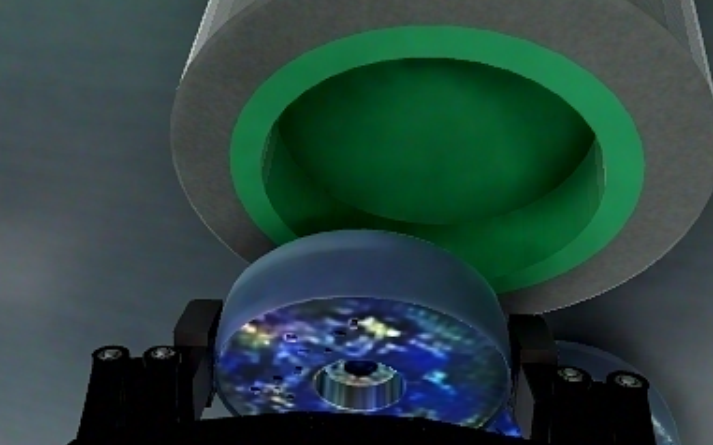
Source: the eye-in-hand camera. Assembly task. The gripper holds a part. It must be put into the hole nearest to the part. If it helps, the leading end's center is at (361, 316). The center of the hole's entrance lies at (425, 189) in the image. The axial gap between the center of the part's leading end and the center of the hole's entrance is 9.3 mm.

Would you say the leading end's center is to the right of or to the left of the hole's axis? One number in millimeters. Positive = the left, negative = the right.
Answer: 10.8
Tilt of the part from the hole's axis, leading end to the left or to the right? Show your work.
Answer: Leading end at (361, 316)
20 mm back along its center line: (359, 389)
If it were straight, that would be at (351, 393)
The difference has a component of 7.6 px to the right
At about 4.6 px/mm, that's 7.6 / 4.6 = 1.7 mm
Its tail end leans asin(1.7 / 20) = 5° that way, so its leading end points to the left
Answer: left
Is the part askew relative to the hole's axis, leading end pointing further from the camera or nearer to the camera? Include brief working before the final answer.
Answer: If it were straight, the part would be seen about 59° from end-on
It's seen about 52° from end-on
Its tail end leans 59 - 52 = 7° nearer to the camera, so its leading end points further from the camera
Answer: further
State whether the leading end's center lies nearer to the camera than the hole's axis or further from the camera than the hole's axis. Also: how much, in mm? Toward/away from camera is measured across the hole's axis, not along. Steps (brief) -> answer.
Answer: Leading end at (361, 316), hole at (425, 189)
Gap along the axis ≈ 9.3 mm
Pushed straight in, it lands at (365, 283)
Its miss has a component of 98.7 px further from the camera
Scale that way ≈ 2.69 px/mm
Offset = 98.7 / 2.69 = 36.7 mm
Answer: further, 36.7 mm
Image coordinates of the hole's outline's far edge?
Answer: (411, 281)
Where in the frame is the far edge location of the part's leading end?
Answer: (357, 387)
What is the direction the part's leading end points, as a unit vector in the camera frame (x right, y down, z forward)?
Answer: [0.08, -0.73, 0.68]
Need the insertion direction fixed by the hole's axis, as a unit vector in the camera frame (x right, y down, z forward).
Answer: [0.16, -0.81, 0.57]
